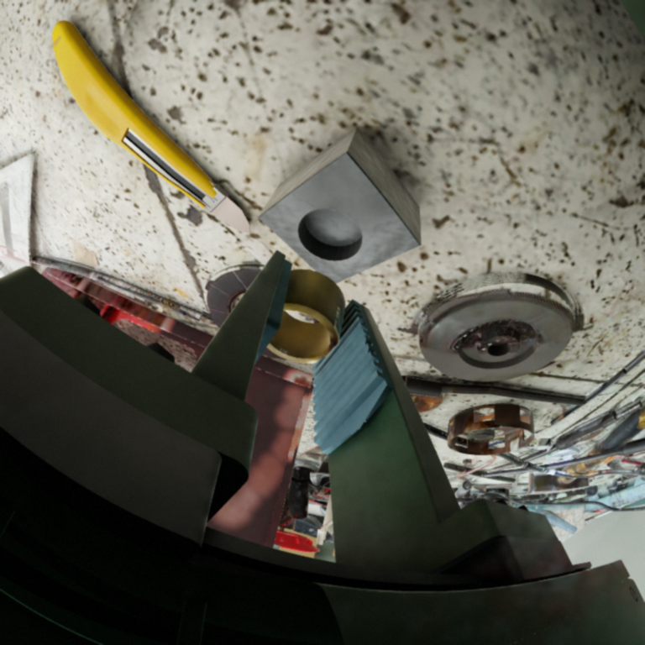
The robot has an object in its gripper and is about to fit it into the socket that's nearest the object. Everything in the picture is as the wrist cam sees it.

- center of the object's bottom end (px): (307, 300)
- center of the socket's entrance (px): (329, 236)
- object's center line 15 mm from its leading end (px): (297, 331)
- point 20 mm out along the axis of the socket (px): (319, 267)
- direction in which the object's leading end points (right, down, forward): [0.17, -0.68, 0.71]
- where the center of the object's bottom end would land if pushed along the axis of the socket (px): (328, 236)
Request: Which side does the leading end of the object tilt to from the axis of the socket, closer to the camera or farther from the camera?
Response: farther
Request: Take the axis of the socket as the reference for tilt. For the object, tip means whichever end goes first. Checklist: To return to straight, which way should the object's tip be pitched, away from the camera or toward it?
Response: The tip should be pitched 9° toward the camera.
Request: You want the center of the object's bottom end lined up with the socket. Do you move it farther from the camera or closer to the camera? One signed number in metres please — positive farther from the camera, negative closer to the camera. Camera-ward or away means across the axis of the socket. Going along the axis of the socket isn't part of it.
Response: -0.0003
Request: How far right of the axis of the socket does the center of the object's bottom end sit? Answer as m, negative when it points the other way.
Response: -0.0006
